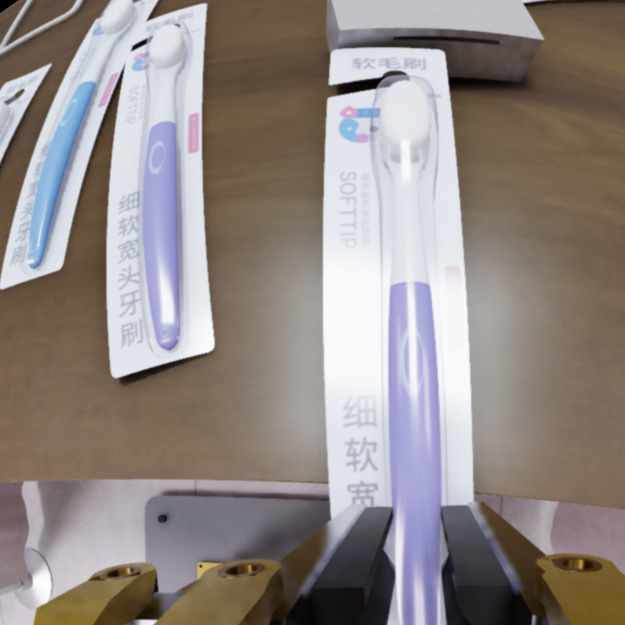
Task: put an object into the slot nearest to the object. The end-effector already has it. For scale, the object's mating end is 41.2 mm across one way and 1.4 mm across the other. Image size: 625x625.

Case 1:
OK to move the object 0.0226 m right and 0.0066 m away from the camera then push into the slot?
No. Swing the object's tail end 8.9° right, pivoting on its leading end. Turn it 4.7° clockwise, as seen from its tail end. Then make that move, and push it straight in.

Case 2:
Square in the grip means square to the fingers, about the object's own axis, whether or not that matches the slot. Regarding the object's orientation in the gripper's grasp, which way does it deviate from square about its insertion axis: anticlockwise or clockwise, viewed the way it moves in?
Clockwise

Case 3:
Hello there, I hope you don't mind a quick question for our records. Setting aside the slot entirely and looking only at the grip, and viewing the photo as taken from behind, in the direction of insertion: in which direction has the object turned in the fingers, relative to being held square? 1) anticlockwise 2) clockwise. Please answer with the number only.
2

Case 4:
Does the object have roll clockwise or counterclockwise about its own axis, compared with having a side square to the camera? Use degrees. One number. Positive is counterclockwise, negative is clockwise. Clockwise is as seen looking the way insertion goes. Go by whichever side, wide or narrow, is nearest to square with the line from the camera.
-3.2
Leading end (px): (387, 48)
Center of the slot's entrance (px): (449, 38)
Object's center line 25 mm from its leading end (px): (389, 87)
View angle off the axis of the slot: 40.5°
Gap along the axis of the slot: 0.0037 m
